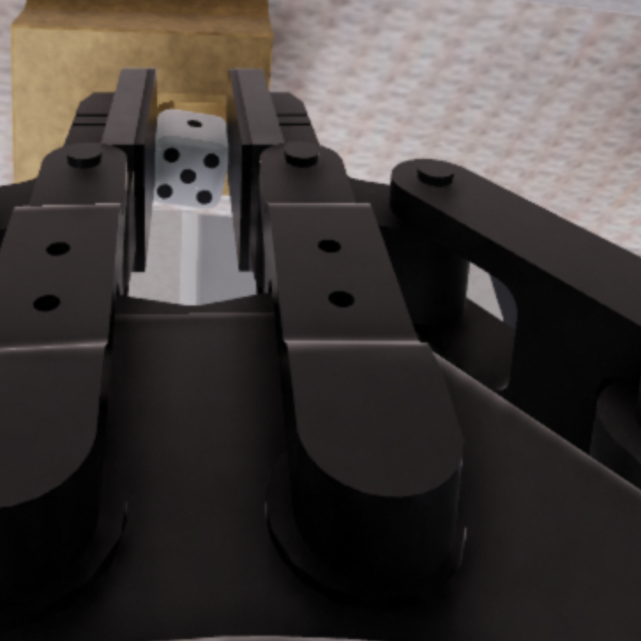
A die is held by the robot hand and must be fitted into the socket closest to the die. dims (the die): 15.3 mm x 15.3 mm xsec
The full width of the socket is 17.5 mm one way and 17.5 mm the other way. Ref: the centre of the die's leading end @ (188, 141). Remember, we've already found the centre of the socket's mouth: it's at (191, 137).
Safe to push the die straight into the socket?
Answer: Not yet. Roll the die 8.2° counterclockwise, as seen from its rear end. Shift the die 5.5 mm away from the camera. Then slide it straight in.

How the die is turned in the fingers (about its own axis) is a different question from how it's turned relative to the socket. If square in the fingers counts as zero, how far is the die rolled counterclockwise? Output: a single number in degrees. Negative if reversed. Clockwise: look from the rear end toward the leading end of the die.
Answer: -9.7
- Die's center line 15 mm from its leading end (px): (188, 175)
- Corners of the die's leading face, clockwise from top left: (159, 104), (228, 115), (215, 177), (148, 167)
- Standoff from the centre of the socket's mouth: 13.7 mm
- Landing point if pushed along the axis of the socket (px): (190, 115)
